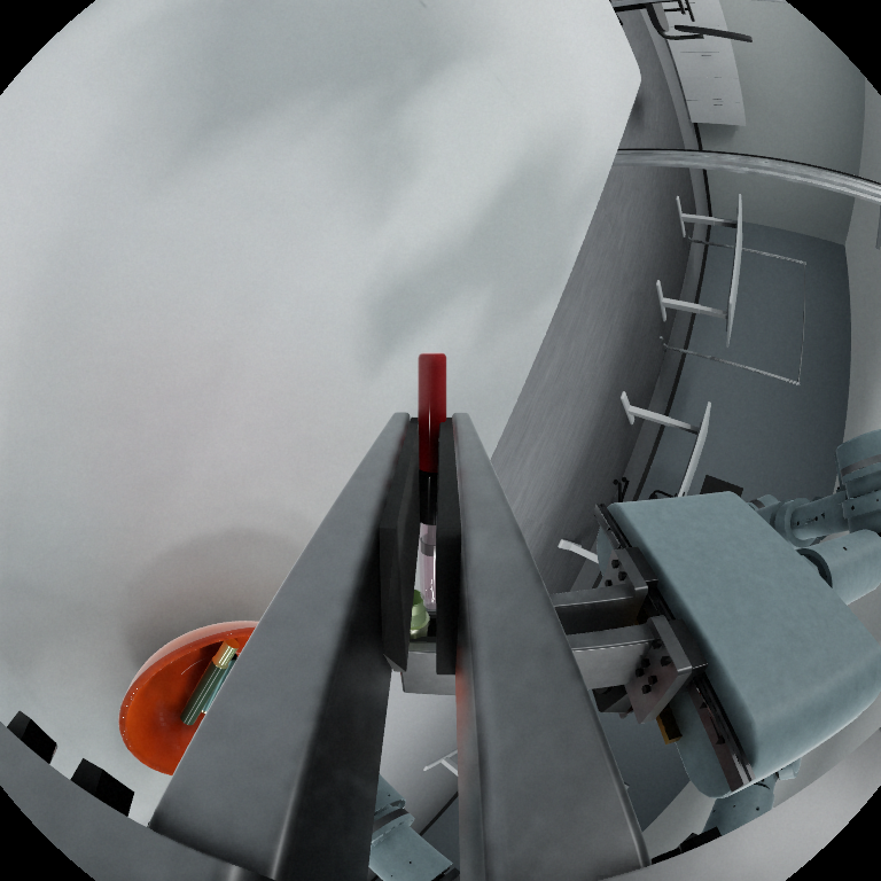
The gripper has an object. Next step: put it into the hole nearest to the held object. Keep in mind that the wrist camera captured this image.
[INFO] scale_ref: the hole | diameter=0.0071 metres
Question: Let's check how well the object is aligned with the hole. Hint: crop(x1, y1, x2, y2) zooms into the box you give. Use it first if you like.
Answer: crop(360, 510, 530, 680)
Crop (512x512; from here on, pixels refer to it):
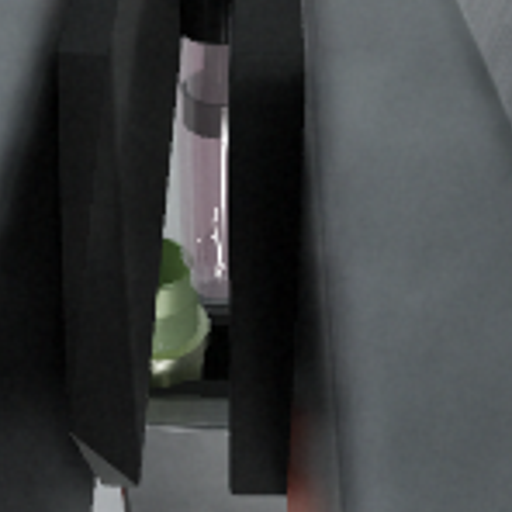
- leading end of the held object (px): (219, 280)
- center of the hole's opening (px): (155, 262)
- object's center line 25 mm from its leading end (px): (218, 67)
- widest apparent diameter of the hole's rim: 68 px
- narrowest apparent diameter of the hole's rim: 47 px
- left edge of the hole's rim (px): (121, 262)
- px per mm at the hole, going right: 9.4
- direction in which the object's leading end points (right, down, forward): [0.00, 0.95, 0.31]
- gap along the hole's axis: 0.58 cm
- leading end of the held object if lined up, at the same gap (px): (153, 224)
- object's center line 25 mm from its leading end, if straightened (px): (219, 83)
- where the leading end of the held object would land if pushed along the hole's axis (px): (219, 318)
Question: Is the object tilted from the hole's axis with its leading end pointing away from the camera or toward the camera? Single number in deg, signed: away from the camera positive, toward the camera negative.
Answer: -5
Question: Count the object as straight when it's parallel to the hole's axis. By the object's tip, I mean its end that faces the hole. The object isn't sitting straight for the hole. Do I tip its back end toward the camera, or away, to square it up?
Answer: Toward
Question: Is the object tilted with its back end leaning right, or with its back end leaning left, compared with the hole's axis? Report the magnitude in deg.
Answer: 0°
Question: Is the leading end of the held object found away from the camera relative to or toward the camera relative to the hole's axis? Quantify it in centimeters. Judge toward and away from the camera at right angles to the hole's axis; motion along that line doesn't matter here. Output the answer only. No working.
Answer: toward, 0.82 cm
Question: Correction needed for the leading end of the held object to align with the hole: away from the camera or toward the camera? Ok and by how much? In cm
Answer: away, 0.82 cm
